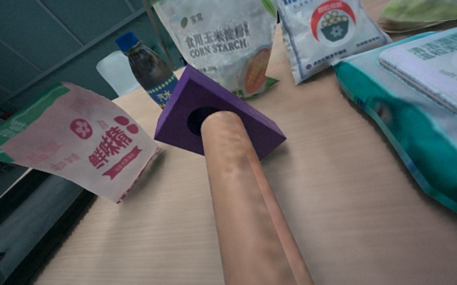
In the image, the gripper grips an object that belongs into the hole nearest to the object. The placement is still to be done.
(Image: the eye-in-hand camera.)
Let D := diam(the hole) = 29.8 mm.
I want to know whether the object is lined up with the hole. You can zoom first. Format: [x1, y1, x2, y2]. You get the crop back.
[80, 35, 330, 285]
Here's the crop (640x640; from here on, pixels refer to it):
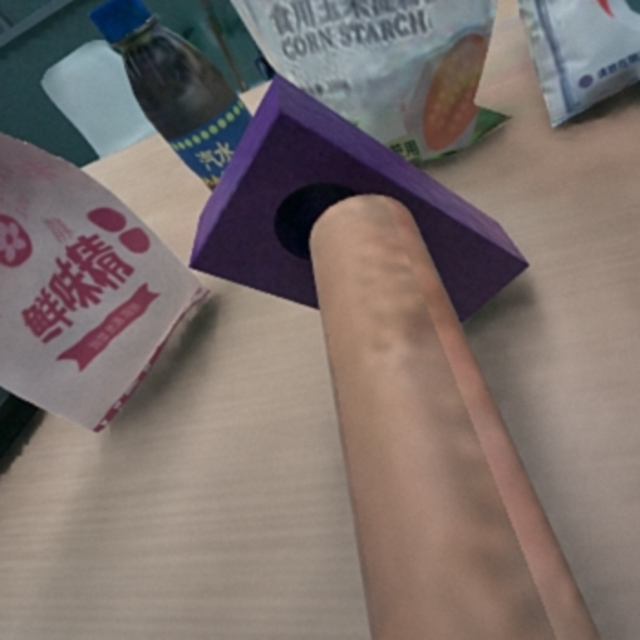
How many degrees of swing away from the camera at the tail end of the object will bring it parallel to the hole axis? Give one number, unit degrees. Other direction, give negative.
-4
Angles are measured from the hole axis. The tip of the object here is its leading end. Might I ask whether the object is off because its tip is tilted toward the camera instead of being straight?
Yes
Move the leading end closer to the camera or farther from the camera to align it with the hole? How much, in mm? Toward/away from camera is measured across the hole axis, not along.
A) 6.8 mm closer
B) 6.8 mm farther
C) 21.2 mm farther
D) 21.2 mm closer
B
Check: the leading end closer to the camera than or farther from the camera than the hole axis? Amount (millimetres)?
6.8 mm closer
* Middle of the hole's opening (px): [324, 225]
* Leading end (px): [362, 236]
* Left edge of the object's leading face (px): [310, 248]
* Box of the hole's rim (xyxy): [274, 182, 371, 261]
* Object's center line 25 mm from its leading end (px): [384, 310]
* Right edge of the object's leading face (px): [414, 224]
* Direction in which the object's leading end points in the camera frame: [-0.23, -0.73, 0.64]
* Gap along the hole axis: 17.8 mm
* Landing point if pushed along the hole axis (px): [352, 200]
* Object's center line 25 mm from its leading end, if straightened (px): [382, 305]
